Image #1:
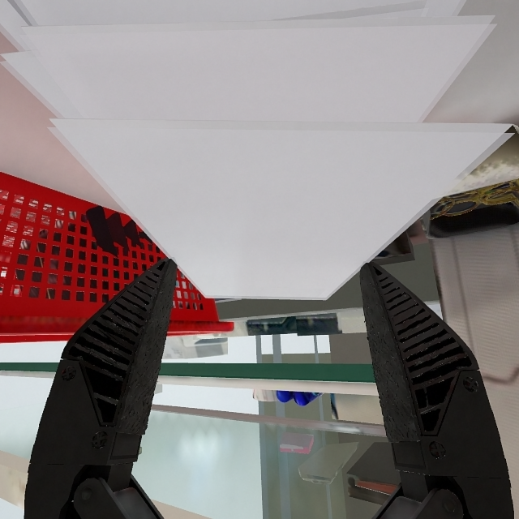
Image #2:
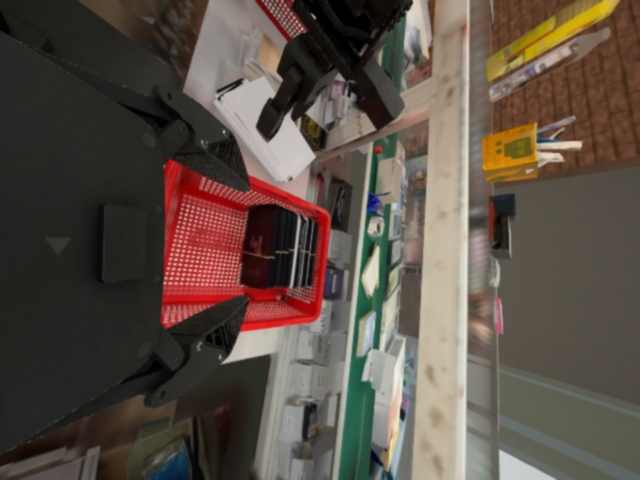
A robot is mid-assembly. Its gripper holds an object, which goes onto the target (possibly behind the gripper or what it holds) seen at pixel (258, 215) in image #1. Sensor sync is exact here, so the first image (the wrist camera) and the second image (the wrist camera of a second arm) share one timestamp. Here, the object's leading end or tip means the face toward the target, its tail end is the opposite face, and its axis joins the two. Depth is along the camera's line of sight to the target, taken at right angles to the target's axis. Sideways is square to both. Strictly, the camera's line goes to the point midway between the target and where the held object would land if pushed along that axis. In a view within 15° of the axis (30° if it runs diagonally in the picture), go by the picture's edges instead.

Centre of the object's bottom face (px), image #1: (268, 260)
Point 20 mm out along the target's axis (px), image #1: (260, 257)
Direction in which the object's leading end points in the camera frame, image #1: [0.02, -0.95, 0.30]
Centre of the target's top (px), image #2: (271, 132)
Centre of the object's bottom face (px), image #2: (279, 130)
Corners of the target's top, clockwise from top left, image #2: (223, 93), (256, 78), (305, 160), (284, 180)
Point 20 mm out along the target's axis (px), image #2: (276, 128)
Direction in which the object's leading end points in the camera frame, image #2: [-0.65, 0.02, 0.76]
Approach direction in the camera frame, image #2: [-0.72, 0.02, 0.70]
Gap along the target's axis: 20 mm
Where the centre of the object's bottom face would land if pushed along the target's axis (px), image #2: (273, 134)
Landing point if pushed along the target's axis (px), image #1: (266, 219)
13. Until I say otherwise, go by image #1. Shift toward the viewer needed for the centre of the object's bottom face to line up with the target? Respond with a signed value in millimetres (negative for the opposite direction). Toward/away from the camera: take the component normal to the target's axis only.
6
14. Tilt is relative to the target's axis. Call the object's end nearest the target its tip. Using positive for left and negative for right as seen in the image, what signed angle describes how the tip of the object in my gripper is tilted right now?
-3.5°
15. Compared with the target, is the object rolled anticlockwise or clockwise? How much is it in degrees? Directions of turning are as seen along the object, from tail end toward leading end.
Anticlockwise, 0.9 degrees
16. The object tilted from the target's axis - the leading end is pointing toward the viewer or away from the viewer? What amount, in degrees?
Away, 3.4 degrees
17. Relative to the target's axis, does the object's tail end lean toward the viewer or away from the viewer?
Toward
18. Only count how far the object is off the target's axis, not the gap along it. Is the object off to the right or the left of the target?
It's off to the right.
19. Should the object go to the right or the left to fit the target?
It should go to the left.
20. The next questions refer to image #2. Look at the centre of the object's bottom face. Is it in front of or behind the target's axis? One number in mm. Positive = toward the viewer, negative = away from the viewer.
-4
